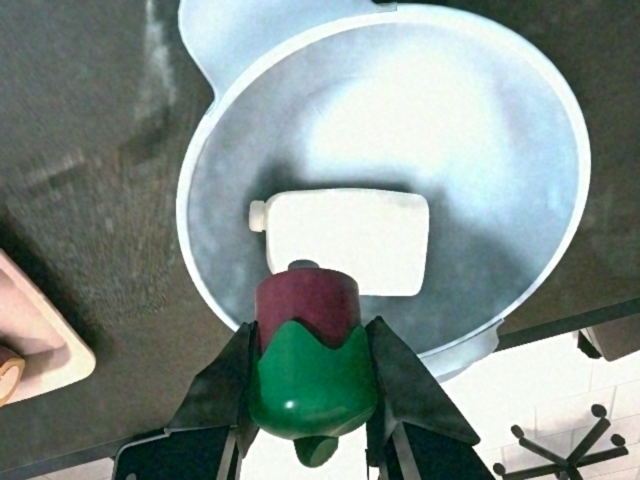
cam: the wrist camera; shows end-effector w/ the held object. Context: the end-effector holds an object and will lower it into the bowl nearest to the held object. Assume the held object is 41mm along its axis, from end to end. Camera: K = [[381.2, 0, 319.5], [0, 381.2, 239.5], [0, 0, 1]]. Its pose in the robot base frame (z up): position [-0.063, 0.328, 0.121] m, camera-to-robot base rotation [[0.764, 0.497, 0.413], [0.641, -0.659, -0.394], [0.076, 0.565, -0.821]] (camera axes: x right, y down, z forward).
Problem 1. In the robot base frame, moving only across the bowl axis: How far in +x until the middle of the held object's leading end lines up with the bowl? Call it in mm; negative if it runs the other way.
+17
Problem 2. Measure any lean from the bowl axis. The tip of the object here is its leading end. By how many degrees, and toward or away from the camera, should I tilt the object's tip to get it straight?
23 degrees, away from the camera.
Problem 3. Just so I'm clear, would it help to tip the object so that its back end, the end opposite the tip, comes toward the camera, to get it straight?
Yes
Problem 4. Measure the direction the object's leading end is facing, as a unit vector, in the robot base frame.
[-0.25, 0.31, -0.92]
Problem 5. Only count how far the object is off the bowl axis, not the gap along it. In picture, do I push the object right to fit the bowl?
Yes
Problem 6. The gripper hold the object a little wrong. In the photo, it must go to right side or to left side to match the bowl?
Right side
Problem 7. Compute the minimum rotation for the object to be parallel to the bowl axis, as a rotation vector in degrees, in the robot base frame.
[-18, -15, 0]
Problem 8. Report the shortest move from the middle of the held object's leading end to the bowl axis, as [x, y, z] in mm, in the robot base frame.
[16.8, 18.3, 0.0]
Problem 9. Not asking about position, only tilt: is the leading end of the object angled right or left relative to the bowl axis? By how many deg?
Right, 5°
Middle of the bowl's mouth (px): (385, 239)
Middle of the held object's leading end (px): (306, 289)
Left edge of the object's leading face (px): (257, 296)
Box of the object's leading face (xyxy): [254, 265, 357, 308]
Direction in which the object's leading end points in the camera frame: [-0.07, -0.85, 0.53]
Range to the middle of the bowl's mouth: 11.6 cm
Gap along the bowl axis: 17 mm
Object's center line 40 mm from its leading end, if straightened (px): (317, 439)
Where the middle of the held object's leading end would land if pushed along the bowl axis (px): (304, 252)
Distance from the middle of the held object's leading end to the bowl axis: 25 mm
